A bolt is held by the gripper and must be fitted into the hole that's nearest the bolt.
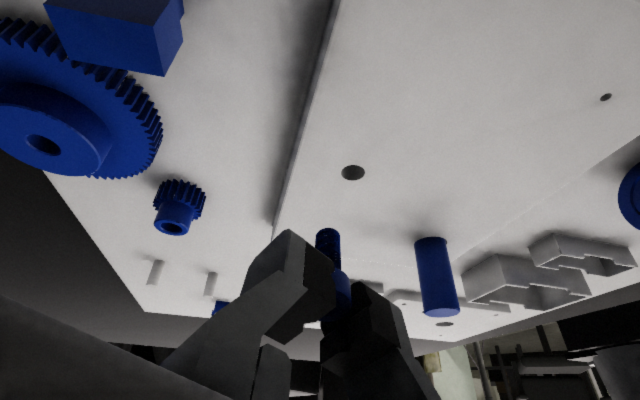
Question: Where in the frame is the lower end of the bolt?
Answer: (327, 237)
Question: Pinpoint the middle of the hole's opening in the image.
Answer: (352, 173)
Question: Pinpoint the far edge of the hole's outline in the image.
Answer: (352, 180)
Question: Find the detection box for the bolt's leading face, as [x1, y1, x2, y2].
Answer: [315, 227, 340, 246]
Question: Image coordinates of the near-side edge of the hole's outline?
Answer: (353, 165)
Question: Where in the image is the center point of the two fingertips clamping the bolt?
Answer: (326, 279)
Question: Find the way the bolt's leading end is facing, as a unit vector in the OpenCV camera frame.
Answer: [0.03, -0.52, 0.85]
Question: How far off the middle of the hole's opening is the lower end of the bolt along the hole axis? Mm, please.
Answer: 29.0 mm
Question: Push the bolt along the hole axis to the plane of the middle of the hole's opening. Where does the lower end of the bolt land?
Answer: (329, 170)
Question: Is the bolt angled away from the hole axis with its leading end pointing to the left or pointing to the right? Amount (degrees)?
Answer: left, 1°
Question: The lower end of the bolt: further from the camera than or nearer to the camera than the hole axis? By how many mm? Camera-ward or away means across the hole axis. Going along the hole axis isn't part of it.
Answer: nearer, 2.0 mm
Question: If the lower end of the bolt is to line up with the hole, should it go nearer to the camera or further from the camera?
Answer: further
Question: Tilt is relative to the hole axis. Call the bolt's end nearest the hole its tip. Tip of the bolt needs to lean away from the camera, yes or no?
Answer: No
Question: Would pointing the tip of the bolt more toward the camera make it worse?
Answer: No
